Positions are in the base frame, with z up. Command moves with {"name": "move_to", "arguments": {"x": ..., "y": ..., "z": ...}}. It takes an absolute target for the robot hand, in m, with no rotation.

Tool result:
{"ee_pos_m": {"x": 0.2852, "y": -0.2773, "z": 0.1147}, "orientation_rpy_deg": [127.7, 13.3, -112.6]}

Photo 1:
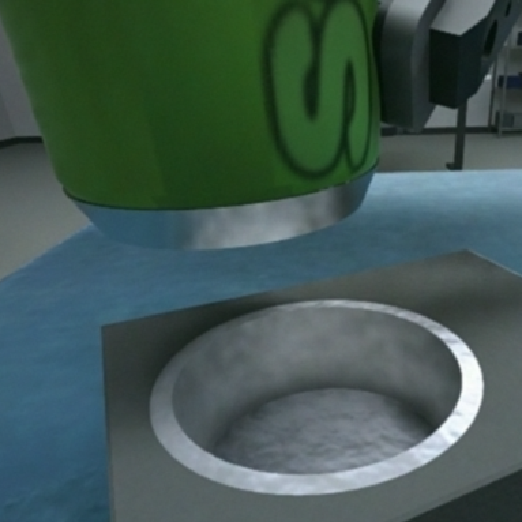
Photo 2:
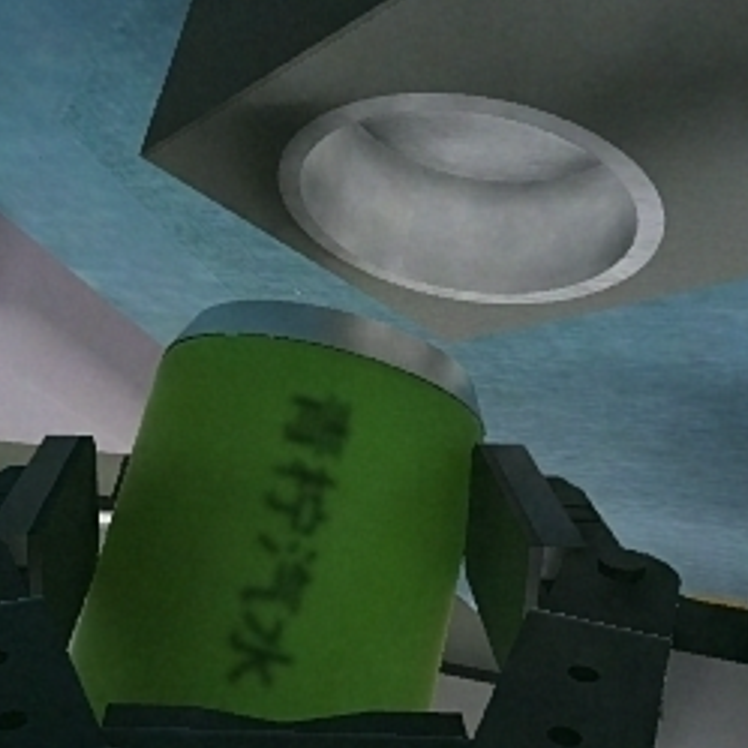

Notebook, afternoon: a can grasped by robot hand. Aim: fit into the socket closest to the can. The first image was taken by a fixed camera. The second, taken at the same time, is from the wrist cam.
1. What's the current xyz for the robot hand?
{"x": 0.2852, "y": -0.2773, "z": 0.1147}
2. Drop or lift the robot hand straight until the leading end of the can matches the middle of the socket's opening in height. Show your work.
Now at {"x": 0.2852, "y": -0.2773, "z": 0.1147}
Move by {"x": 0.0000, "y": 0.0000, "z": -0.0335}
x: 0.2852 + 0.0000 = 0.2852
y: -0.2773 + 0.0000 = -0.2773
z: 0.1147 - 0.0335 = 0.0812
Answer: {"name": "move_to", "arguments": {"x": 0.2852, "y": -0.2773, "z": 0.0812}}
